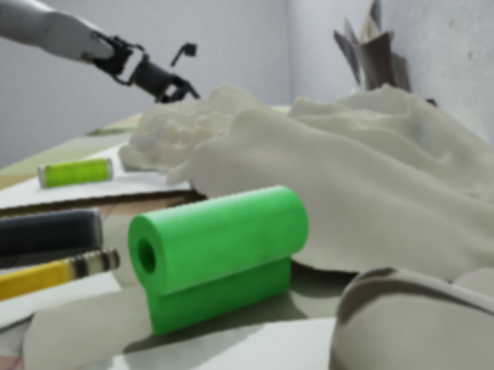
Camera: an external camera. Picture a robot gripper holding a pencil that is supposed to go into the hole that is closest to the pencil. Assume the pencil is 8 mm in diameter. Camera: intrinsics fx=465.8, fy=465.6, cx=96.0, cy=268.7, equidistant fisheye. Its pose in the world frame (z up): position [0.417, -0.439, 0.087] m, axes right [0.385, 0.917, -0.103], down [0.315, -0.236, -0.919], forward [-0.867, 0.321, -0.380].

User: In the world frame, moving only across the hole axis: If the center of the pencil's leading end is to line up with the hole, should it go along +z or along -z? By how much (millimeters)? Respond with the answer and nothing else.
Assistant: 0.1 mm -z

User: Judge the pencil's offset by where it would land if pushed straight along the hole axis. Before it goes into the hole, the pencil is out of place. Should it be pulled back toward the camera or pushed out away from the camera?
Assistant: Pulled back

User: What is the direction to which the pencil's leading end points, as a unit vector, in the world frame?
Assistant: [0.00, 1.00, 0.02]

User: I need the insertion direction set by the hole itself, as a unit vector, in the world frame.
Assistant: [0.00, 1.00, 0.00]

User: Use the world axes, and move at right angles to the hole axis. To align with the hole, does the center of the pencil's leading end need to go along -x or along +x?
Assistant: +x

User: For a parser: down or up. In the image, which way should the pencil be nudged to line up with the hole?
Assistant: down

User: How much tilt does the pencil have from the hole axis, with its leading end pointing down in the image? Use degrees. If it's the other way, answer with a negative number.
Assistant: -0.9
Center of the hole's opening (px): (146, 256)
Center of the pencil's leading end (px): (115, 257)
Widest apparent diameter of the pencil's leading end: 23 px
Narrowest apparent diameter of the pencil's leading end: 8 px
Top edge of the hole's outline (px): (141, 237)
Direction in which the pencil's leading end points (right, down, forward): [0.92, -0.25, 0.31]
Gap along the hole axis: 9.1 mm
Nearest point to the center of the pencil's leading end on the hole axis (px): (121, 262)
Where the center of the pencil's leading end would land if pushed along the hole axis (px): (139, 251)
